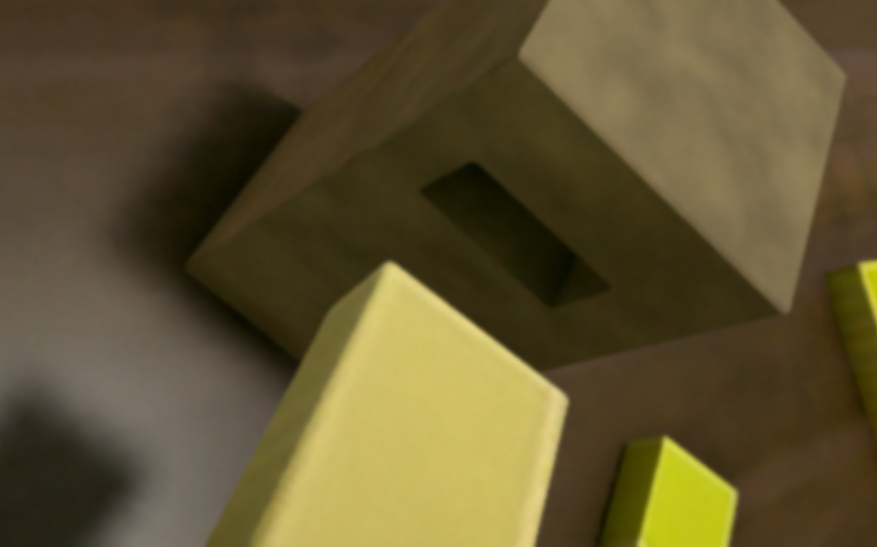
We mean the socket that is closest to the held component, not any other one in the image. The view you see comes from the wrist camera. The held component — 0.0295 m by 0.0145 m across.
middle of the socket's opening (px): (514, 239)
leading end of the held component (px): (449, 350)
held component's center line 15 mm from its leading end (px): (412, 448)
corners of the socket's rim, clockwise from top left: (417, 190), (474, 159), (614, 289), (550, 309)
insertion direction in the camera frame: [0.41, -0.66, 0.63]
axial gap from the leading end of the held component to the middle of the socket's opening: 28 mm
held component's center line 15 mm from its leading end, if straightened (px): (396, 455)
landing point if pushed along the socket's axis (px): (528, 194)
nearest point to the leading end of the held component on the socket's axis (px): (438, 390)
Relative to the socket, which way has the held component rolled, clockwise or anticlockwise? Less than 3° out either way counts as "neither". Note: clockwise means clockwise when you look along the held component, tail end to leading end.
anticlockwise
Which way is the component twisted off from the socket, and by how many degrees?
Counterclockwise, 5°
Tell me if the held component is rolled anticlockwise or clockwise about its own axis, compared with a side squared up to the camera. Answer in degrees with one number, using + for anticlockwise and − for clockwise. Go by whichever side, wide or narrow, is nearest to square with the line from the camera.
-24
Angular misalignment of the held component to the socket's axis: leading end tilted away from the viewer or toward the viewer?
away
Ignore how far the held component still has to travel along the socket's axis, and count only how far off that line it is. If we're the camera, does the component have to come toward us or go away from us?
away from us
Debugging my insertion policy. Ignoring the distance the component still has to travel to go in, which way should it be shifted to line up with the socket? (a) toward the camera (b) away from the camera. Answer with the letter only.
b
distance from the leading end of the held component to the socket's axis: 12 mm
